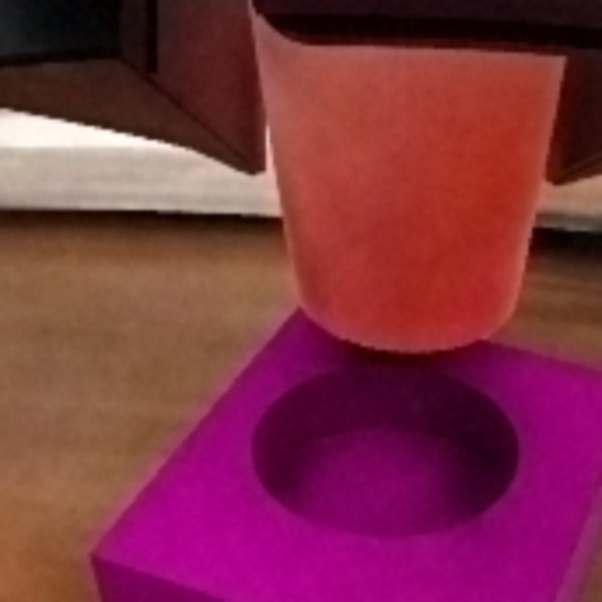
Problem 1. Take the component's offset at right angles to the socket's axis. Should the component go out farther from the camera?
No

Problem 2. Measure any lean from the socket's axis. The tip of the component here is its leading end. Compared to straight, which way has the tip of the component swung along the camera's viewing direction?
Toward the camera

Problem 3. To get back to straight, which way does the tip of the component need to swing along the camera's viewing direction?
Away from the camera

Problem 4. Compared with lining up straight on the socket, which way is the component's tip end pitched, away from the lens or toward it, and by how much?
Toward the lens, 2°

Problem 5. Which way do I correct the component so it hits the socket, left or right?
left
